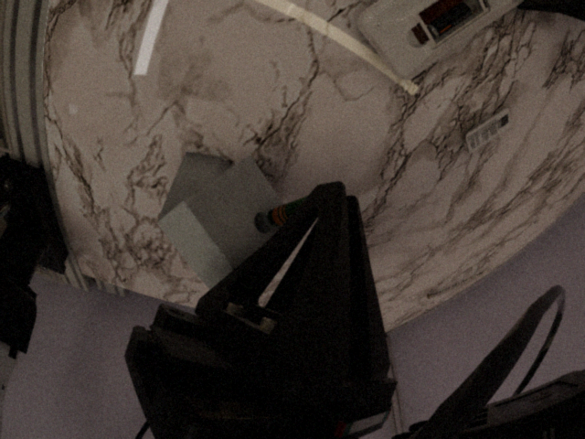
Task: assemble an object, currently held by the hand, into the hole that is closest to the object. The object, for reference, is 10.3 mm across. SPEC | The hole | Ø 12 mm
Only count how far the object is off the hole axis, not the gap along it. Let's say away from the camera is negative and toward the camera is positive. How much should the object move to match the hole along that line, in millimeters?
+6.7 mm
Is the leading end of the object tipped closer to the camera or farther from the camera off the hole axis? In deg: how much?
1 degree closer
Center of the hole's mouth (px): [263, 222]
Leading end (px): [272, 218]
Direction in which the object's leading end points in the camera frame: [-0.72, 0.23, 0.65]
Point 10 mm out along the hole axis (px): [275, 218]
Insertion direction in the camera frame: [-0.71, 0.25, 0.66]
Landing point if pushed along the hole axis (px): [271, 219]
